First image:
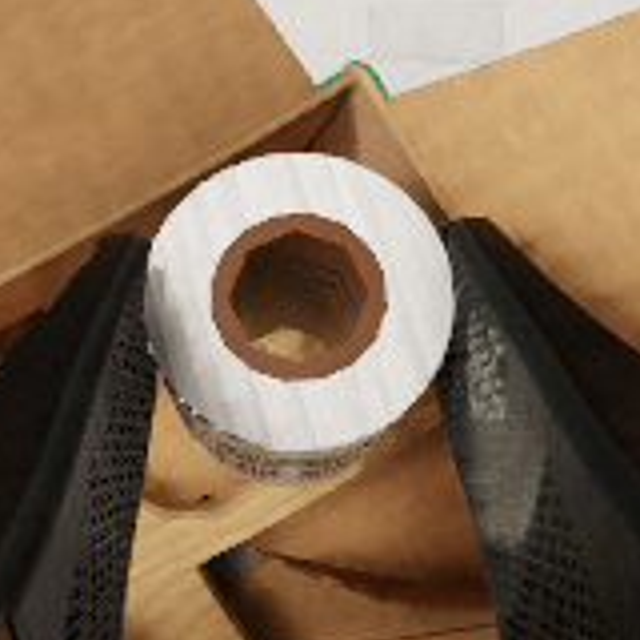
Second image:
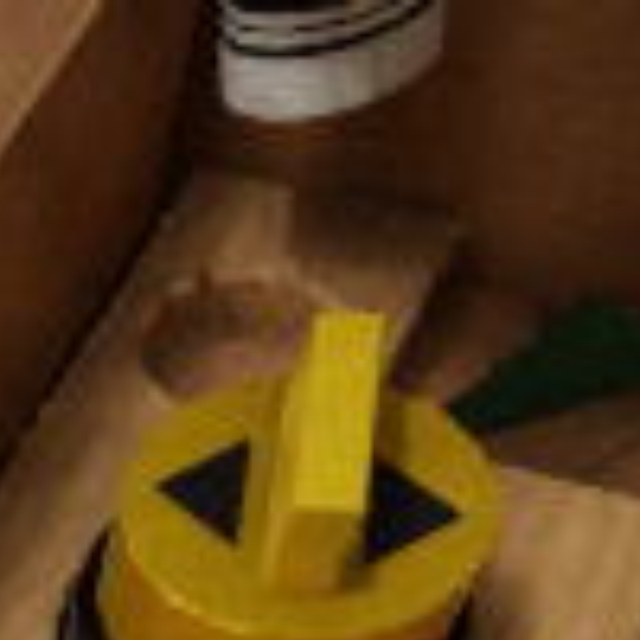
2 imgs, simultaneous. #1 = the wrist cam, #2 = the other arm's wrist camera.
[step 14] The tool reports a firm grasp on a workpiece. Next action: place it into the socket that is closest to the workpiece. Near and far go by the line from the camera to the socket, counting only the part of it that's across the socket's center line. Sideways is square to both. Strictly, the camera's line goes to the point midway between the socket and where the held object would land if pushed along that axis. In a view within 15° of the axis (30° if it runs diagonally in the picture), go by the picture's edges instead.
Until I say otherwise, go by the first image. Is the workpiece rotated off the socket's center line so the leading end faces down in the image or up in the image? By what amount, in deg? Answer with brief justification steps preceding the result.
Leading end at (287, 375)
30 mm back along its center line: (294, 329)
If it were straight, that would be at (310, 395)
The difference has a component of 65.5 px up in the image
At about 8.05 px/mm, that's 65.5 / 8.05 = 8.1 mm
Its tail end leans asin(8.1 / 30) = 16° that way, so its leading end points down in the image
Answer: down, 16°
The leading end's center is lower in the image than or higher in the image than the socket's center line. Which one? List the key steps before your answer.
Leading end at (287, 375), socket at (188, 419)
Gap along the axis ≈ 41.3 mm
Pushed straight in, it lands at (267, 358)
Its miss has a component of 60.7 px up in the image
Scale that way ≈ 5.14 px/mm
Offset = 60.7 / 5.14 = 11.8 mm
Answer: higher
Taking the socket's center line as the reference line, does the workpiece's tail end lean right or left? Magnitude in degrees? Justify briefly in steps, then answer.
Leading end at (287, 375)
30 mm back along its center line: (294, 329)
If it were straight, that would be at (310, 395)
The difference has a component of 15.1 px left
At about 8.23 px/mm, that's 15.1 / 8.23 = 1.8 mm
Its tail end leans asin(1.8 / 30) = 3° that way, so its leading end points right
Answer: left, 3°
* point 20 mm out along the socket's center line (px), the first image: (188, 433)
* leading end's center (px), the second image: (328, 66)
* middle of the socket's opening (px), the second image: (242, 340)
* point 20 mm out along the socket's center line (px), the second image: (269, 248)
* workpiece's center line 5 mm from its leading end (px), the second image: (329, 35)
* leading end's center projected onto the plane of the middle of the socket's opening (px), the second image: (266, 272)
